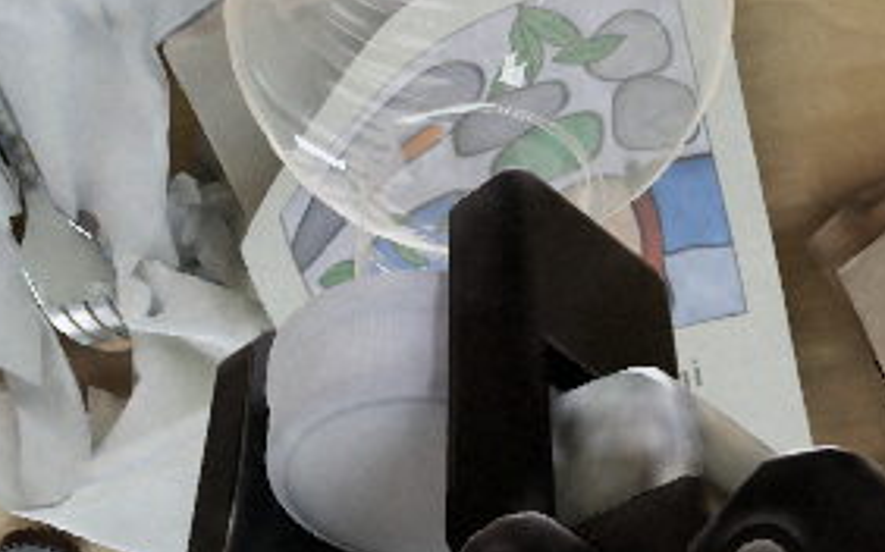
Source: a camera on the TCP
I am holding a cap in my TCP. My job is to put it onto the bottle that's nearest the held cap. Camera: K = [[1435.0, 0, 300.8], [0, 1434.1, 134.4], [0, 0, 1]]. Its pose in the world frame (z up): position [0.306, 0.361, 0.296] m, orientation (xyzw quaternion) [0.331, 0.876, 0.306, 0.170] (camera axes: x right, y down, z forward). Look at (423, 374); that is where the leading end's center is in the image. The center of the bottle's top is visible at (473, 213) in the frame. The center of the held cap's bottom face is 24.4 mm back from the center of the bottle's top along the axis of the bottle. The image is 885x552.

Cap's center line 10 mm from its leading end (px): (421, 465)
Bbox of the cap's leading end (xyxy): [269, 267, 581, 467]
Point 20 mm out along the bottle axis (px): (472, 359)
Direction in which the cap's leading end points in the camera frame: [0.08, -0.66, 0.75]
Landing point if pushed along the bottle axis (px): (430, 192)
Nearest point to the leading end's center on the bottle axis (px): (471, 396)
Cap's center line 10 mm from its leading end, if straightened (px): (419, 464)
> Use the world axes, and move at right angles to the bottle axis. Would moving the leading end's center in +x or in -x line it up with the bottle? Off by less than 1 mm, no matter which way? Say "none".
-x
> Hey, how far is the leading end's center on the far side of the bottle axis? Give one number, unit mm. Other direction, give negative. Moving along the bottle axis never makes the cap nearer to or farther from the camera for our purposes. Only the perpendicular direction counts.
-2.8
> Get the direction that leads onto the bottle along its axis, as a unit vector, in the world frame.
[0.00, 0.00, -1.00]
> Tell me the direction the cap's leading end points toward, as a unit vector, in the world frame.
[0.01, -0.02, -1.00]
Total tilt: 1.2°
